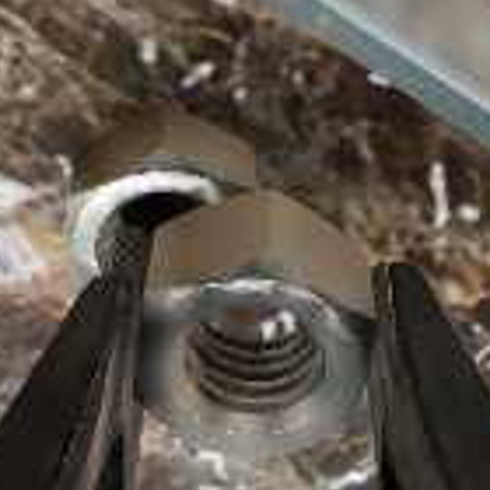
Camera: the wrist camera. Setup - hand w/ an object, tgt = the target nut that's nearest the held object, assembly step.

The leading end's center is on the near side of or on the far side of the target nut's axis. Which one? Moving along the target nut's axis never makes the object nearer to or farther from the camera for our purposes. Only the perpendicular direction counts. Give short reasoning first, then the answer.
Leading end at [254, 281], target nut at [163, 249]
Gap along the axis ≈ 8.1 mm
Pushed straight on, it lands at [249, 233]
Its miss has a component of 9.5 px to the near side
Scale that way ≈ 6.79 px/mm
Offset = 9.5 / 6.79 = 1.4 mm
=> near side

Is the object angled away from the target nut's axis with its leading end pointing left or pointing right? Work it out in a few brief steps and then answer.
Leading end at [254, 281]
10 mm back along its center line: [252, 352]
If it were straight, that would be at [261, 351]
The difference has a component of 9.3 px left
At about 9.65 px/mm, that's 9.3 / 9.65 = 1.0 mm
Its rear end leans asin(1.0 / 10) = 6° that way, so its leading end points right
=> right

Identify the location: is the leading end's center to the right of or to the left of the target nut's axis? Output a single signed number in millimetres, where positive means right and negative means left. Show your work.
Leading end at [254, 281], target nut at [163, 249]
Gap along the axis ≈ 8.1 mm
Pushed straight on, it lands at [249, 233]
Its miss has a component of 86.0 px right
Scale that way ≈ 8.12 px/mm
Offset = 86.0 / 8.12 = 10.6 mm
=> 10.6

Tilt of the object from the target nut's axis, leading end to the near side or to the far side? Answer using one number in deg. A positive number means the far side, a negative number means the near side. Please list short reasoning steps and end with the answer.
If it were straight, the object would be seen about 42° from end-on
It's seen about 42° from end-on
Its rear end leans 42 - 42 = 0°
=> 0
